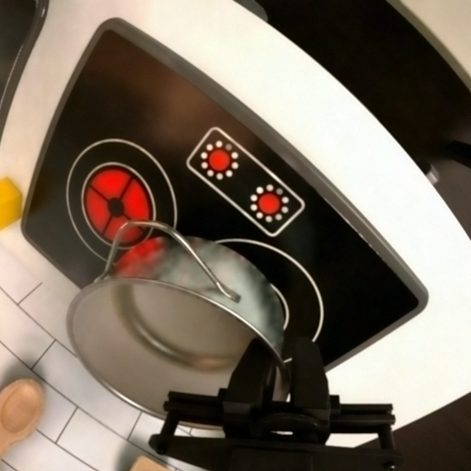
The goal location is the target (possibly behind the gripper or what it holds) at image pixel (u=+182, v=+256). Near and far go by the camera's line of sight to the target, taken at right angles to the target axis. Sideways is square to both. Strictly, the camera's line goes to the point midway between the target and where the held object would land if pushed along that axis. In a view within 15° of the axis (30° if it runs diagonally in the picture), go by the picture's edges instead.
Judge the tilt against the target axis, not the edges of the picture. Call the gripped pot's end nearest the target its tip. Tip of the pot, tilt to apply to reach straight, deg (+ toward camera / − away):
-3°
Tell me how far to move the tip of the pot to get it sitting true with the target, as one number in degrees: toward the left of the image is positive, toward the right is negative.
-5°
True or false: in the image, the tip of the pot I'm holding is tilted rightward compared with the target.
False
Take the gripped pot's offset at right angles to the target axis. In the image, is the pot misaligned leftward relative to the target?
No
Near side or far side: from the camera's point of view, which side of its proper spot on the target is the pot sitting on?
Far side
